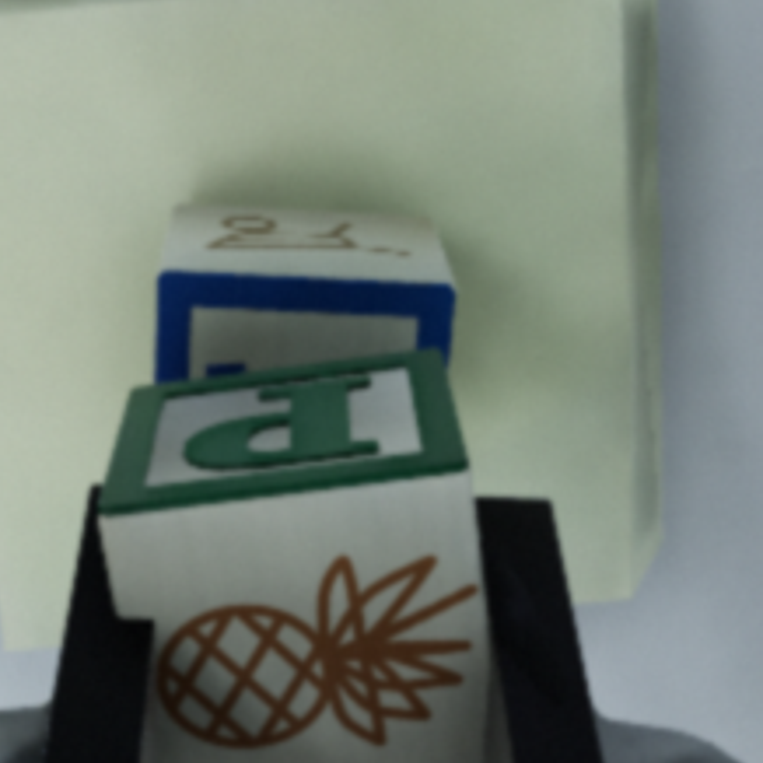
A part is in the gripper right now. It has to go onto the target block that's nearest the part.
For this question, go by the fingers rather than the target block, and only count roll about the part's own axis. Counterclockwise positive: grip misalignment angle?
+9°
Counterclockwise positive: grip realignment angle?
-9°
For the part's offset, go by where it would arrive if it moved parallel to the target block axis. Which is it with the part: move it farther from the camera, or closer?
Move it closer to the camera, 5.6 mm.
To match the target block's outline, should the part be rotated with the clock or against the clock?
with
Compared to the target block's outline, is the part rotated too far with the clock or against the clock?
against
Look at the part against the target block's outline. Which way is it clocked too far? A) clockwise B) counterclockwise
B
